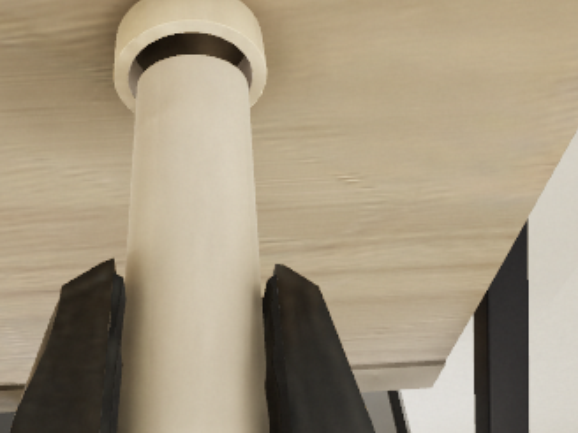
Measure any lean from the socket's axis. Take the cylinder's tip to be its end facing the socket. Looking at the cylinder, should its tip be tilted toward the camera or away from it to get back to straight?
away
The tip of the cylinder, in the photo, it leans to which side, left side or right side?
right
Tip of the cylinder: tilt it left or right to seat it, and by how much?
Left by 2°
